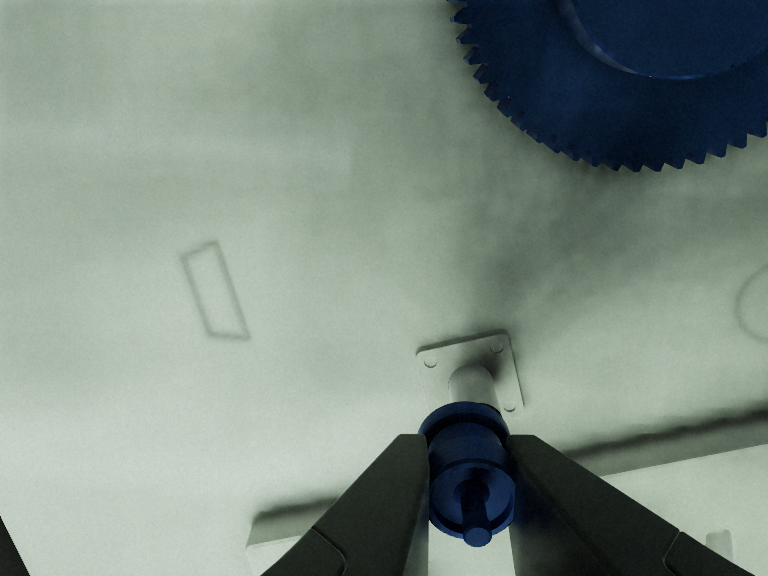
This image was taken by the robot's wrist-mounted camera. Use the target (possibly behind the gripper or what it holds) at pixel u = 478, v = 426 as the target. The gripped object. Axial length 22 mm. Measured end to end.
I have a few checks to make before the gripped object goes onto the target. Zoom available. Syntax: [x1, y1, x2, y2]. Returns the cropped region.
[320, 306, 590, 576]
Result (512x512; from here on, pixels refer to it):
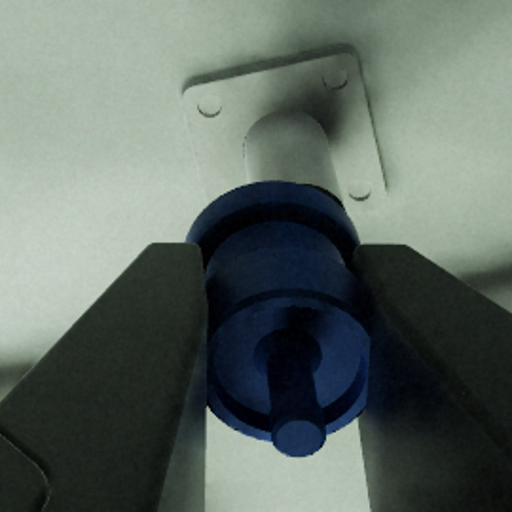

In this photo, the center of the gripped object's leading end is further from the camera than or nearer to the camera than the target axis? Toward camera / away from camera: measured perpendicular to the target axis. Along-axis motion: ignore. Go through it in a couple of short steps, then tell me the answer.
Leading end at [271, 255], target at [301, 229]
Gap along the axis ≈ 6.5 mm
Pushed straight on, it lands at [265, 216]
Its miss has a component of 18.4 px nearer to the camera
Scale that way ≈ 10.08 px/mm
Offset = 18.4 / 10.08 = 1.8 mm
Final answer: nearer

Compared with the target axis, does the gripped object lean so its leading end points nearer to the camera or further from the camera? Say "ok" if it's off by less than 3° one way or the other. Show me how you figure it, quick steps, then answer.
If it were straight, the gripped object would be seen about 31° from end-on
It's seen about 33° from end-on
Its back end leans 33 - 31 = 2° further from the camera, so its leading end points nearer to the camera
Final answer: ok
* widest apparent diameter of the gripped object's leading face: 179 px
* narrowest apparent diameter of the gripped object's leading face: 151 px
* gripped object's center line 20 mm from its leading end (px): [293, 414]
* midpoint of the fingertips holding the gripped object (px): [260, 307]
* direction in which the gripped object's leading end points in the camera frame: [0.02, -0.35, 0.94]
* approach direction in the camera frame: [0.03, -0.33, 0.94]
